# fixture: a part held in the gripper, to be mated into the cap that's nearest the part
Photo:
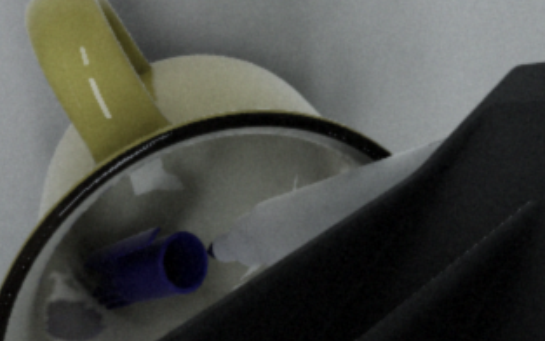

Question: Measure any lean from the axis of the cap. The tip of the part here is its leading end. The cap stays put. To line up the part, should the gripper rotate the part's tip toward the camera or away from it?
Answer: Rotate the tip 5° toward the camera.
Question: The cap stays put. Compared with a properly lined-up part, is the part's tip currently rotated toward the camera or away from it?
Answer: The tip is rotated 5° away from the camera.
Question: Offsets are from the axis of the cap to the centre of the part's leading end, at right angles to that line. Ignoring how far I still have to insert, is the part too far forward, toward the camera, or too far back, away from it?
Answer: It's too far back.
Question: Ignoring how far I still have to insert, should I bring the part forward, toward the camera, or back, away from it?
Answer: I should bring it forward.
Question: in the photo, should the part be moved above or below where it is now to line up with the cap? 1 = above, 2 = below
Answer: 2
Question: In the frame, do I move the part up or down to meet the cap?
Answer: down
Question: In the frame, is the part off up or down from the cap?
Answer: up
